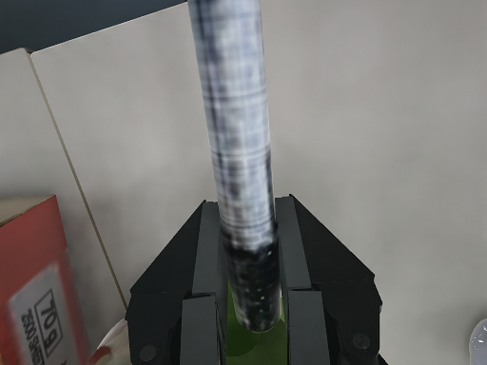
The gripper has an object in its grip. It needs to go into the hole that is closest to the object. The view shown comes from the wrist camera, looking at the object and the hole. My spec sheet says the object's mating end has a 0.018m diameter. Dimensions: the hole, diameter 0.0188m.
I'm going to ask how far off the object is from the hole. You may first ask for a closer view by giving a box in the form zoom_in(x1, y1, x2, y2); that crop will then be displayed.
zoom_in(160, 115, 410, 365)
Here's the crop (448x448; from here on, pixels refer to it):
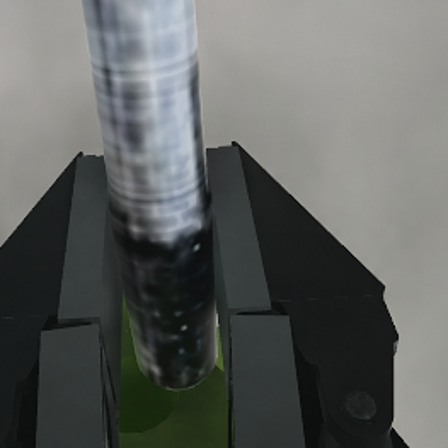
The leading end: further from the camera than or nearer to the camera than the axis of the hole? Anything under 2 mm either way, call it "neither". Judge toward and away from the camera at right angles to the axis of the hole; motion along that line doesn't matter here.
Further
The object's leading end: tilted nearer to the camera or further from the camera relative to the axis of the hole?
Nearer
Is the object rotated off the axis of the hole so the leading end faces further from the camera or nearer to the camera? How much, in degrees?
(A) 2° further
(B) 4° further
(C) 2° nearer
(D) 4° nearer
C
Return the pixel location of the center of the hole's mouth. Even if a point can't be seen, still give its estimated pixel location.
(134, 392)
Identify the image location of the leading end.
(178, 364)
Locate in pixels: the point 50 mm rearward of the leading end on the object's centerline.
(155, 158)
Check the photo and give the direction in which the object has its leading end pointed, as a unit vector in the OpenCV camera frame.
[0.10, 0.89, 0.44]
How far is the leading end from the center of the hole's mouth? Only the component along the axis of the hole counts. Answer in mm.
3.0 mm
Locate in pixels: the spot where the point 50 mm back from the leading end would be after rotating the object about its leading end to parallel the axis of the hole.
(153, 162)
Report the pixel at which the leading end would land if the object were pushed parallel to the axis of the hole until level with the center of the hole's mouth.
(179, 374)
